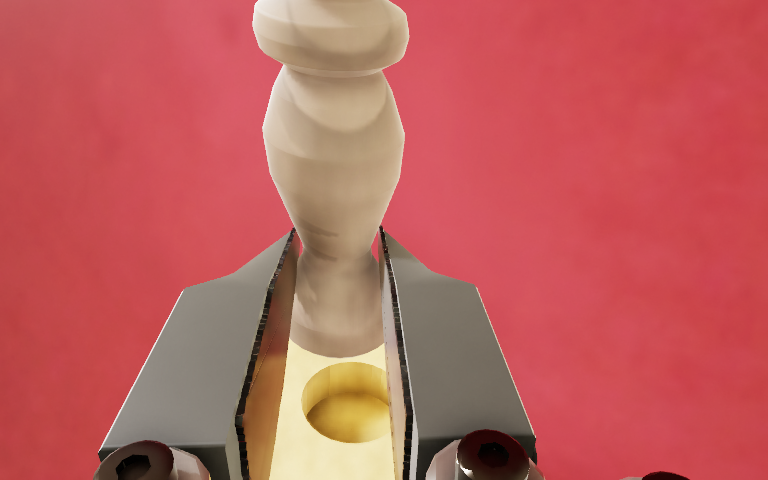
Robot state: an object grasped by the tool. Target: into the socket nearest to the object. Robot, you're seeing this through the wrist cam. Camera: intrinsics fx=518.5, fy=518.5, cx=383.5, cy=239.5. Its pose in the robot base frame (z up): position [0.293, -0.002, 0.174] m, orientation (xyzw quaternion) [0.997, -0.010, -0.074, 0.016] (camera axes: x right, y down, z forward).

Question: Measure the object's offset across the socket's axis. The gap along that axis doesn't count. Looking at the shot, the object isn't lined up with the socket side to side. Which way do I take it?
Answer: Right
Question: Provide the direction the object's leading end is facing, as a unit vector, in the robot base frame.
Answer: [-0.18, -0.81, -0.56]
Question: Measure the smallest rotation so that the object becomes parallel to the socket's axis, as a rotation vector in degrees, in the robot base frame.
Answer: [1, 0, 0]
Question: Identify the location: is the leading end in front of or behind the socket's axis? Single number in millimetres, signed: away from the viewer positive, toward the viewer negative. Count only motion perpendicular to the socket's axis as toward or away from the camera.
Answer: -3.1
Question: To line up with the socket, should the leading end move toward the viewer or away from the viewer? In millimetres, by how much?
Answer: away, 3.1 mm
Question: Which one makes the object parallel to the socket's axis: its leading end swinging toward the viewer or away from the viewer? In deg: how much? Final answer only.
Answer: 0°
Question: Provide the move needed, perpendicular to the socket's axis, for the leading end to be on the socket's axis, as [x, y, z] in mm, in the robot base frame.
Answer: [3.6, 1.5, -3.3]
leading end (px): [338, 324]
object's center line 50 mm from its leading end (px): [347, 97]
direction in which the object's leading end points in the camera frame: [-0.08, 0.80, 0.60]
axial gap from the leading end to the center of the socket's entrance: 30.3 mm
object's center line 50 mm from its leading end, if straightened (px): [345, 98]
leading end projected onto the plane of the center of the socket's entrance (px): [336, 409]
